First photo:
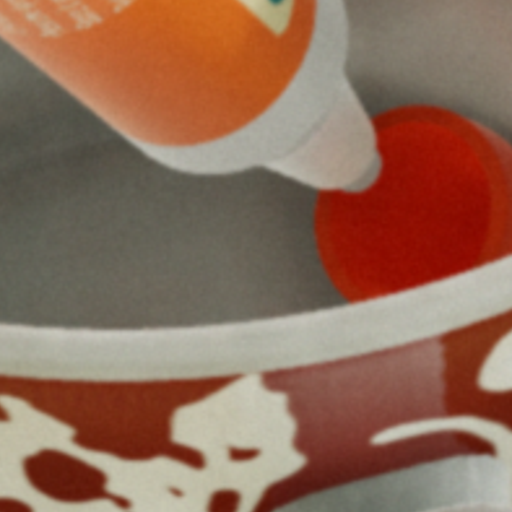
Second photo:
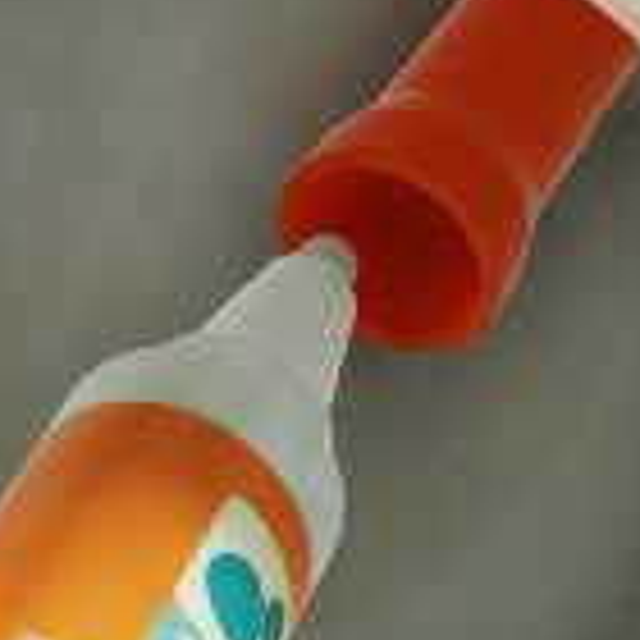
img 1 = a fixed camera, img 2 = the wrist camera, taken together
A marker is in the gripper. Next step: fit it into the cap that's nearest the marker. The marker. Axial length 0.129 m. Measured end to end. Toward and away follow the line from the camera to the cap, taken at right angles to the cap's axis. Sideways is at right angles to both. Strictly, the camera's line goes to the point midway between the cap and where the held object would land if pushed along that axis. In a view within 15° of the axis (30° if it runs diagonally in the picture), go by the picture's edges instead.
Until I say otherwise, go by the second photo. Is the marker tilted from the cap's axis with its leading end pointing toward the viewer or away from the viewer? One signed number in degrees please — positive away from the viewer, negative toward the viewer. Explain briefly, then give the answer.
If it were straight, the marker would be seen about 47° from end-on
It's seen about 35° from end-on
Its back end leans 47 - 35 = 12° toward the viewer, so its leading end points away from the viewer
=> 12
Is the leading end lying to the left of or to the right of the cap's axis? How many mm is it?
2.6 mm left
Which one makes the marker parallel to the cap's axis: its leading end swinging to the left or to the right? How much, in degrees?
3° right
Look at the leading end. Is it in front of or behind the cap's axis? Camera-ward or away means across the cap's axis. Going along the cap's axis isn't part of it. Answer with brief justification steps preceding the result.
The second photo: leading end at (332, 255), cap at (386, 254)
The first photo: leading end at (360, 170), cap at (409, 213)
Let g be the gap along the axis, d the offset away from the second photo's camera, and s the offset to the right in the second photo
s ≈ -2.6 mm
In the second photo it looks 2.0 mm out along the axis: 0.72 g + 0.69 d + 0.01 s = 2.0
In the first photo it looks -1.9 mm across the axis (down is positive): 0.98 d + 0.22 s = -1.9
Solving: g = 4.1 mm, d = -1.4 mm
=> in front
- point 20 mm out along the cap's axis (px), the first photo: (259, 171)
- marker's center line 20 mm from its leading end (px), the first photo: (253, 75)
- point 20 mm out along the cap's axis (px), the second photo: (237, 457)
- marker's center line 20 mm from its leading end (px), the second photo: (227, 431)
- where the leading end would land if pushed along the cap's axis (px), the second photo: (362, 216)
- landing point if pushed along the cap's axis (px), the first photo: (389, 179)
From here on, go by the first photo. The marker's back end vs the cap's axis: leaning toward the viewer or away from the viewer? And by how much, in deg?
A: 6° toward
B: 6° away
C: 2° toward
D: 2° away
A
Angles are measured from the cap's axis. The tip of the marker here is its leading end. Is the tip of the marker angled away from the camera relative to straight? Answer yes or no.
yes
